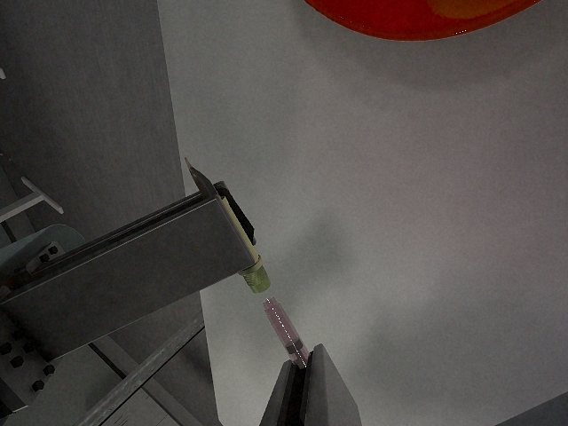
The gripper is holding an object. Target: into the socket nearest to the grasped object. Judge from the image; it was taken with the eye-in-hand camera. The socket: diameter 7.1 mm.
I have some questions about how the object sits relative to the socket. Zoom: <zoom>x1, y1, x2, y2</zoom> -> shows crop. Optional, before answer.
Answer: <zoom>200, 270, 320, 390</zoom>
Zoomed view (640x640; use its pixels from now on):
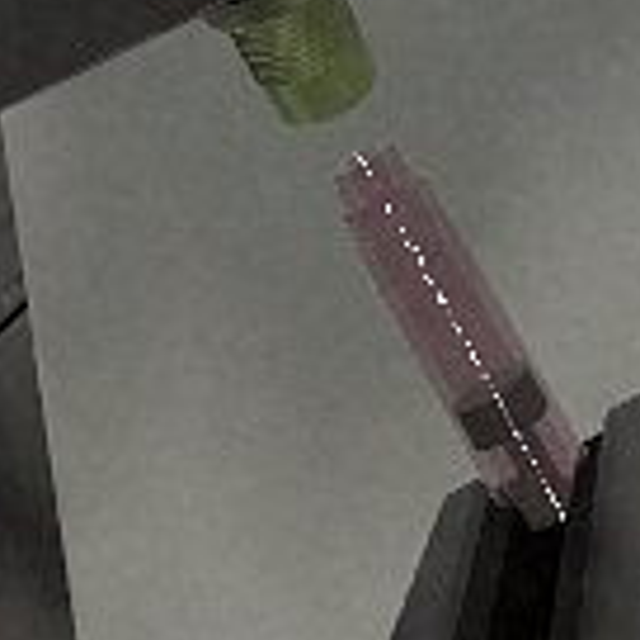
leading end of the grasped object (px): [360, 157]
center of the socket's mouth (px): [330, 93]
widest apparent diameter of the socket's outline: 94 px
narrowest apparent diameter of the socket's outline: 43 px
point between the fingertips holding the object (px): [638, 616]
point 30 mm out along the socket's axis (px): [490, 383]
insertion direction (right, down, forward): [-0.42, -0.85, -0.33]
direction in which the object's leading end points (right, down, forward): [-0.50, -0.87, 0.01]
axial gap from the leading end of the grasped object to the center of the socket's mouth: 3.1 mm
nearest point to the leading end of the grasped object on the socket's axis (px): [348, 125]
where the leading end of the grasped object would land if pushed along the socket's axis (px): [343, 125]
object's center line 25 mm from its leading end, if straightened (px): [497, 404]
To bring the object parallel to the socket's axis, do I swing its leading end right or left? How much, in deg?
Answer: right, 1°
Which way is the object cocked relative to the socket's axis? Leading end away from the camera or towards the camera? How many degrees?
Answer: away, 20°
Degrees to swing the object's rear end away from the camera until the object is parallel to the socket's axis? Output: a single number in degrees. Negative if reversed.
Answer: 20
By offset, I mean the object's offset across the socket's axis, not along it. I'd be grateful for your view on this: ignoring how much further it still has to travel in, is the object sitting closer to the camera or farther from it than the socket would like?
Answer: closer
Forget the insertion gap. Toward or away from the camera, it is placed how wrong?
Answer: Too much toward the camera
